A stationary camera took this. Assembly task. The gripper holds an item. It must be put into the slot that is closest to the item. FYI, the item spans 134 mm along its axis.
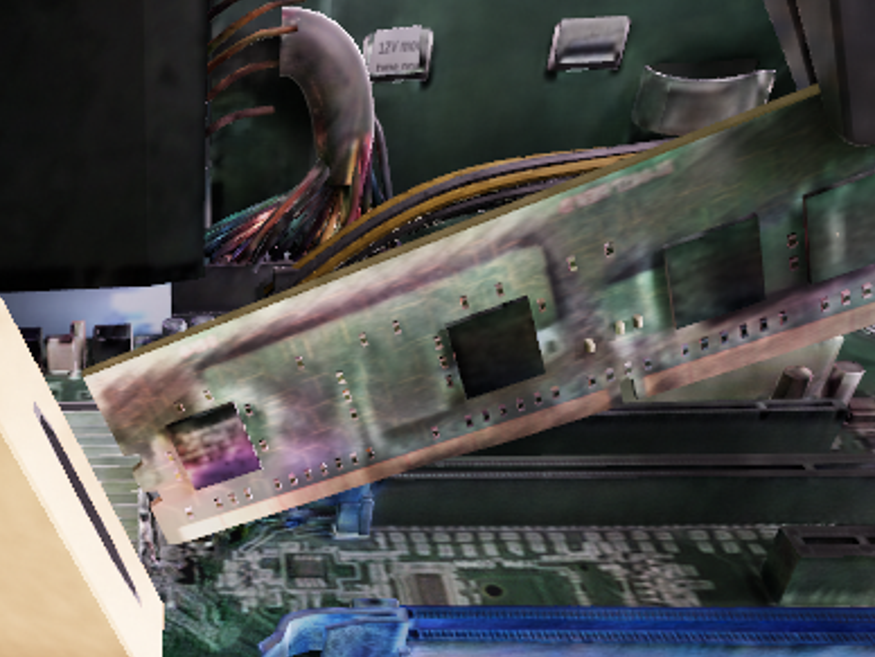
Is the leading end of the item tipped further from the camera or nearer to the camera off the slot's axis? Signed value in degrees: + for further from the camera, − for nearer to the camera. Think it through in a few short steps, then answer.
If it were straight, the item would be seen about 76° from end-on
It's seen about 77° from end-on
Its tail end leans 77 - 76 = 1° further from the camera, so its leading end points nearer to the camera
Final answer: -1
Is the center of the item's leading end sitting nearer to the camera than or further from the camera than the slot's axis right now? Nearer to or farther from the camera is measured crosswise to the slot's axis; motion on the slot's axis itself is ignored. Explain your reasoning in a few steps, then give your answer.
Leading end at (128, 463), slot at (91, 511)
Gap along the axis ≈ 4.8 mm
Pushed straight in, it lands at (95, 473)
Its miss has a component of 15.7 px further from the camera
Scale that way ≈ 2.05 px/mm
Offset = 15.7 / 2.05 = 7.7 mm
Final answer: Further
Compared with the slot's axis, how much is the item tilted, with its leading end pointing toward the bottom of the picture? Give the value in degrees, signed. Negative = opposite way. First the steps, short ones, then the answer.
Leading end at (128, 463)
50 mm back along its center line: (511, 328)
If it were straight, that would be at (515, 336)
The difference has a component of 9.7 px toward the top of the picture
At about 8.31 px/mm, that's 9.7 / 8.31 = 1.2 mm
Its tail end leans asin(1.2 / 50) = 1° that way, so its leading end points toward the bottom of the picture
Final answer: +1
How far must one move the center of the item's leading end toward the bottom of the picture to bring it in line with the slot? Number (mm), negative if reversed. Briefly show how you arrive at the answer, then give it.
Leading end at (128, 463), slot at (91, 511)
Gap along the axis ≈ 4.8 mm
Pushed straight in, it lands at (95, 473)
Its miss has a component of 34.2 px toward the top of the picture
Scale that way ≈ 7.43 px/mm
Offset = 34.2 / 7.43 = 4.6 mm
Final answer: +4.6
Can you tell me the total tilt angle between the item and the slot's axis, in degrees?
2°
